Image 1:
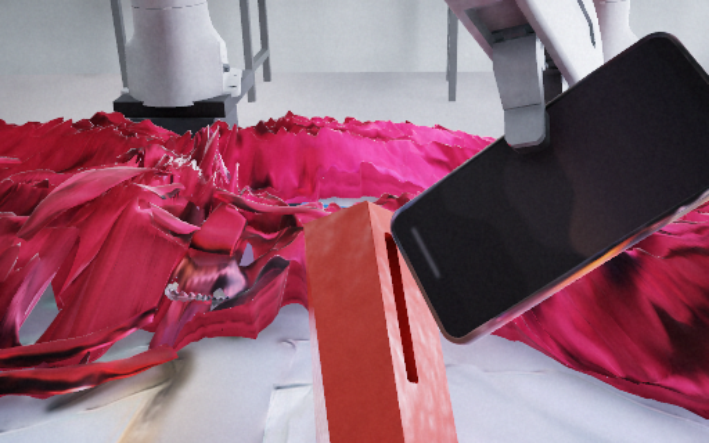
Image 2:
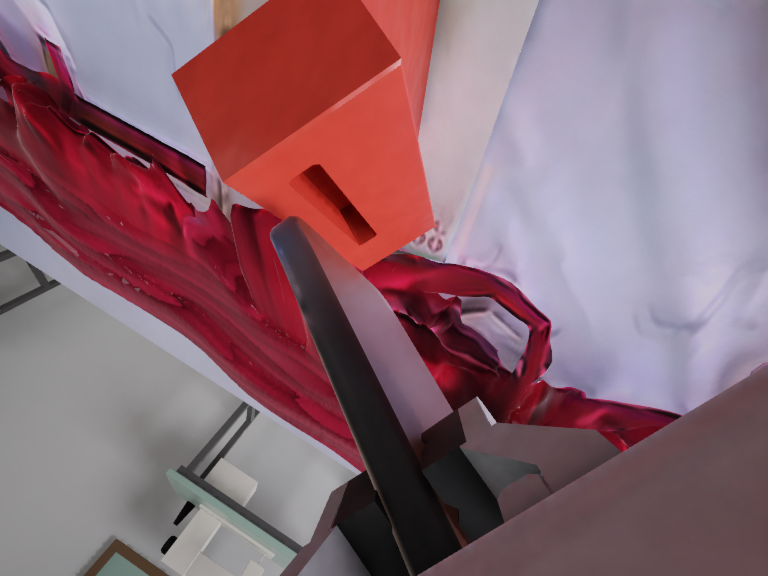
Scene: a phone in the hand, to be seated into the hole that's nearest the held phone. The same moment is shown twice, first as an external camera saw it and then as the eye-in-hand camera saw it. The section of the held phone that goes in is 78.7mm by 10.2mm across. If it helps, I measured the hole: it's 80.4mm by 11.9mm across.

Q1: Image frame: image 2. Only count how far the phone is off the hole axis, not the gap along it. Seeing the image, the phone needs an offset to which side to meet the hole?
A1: The right

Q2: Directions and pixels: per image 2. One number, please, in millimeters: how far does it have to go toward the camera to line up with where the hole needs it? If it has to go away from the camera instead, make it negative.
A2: -2 mm

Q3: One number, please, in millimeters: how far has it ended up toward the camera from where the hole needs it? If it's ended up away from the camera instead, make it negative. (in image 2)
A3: +2 mm

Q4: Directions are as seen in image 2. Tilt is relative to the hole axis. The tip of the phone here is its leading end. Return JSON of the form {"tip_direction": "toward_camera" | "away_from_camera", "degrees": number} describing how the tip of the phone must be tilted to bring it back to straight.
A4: {"tip_direction": "toward_camera", "degrees": 18}

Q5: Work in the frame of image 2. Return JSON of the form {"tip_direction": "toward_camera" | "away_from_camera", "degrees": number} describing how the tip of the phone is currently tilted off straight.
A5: {"tip_direction": "away_from_camera", "degrees": 18}

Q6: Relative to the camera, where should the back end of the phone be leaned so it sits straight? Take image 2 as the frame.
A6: Away from the camera
